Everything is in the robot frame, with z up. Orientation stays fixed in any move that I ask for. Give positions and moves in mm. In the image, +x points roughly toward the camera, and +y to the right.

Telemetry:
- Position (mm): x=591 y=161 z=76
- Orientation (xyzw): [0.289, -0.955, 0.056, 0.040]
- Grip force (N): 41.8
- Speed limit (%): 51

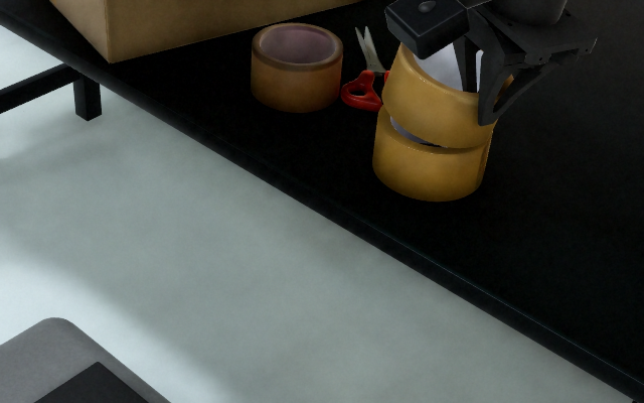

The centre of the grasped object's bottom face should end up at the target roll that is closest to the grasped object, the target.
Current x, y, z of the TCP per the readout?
x=591 y=161 z=76
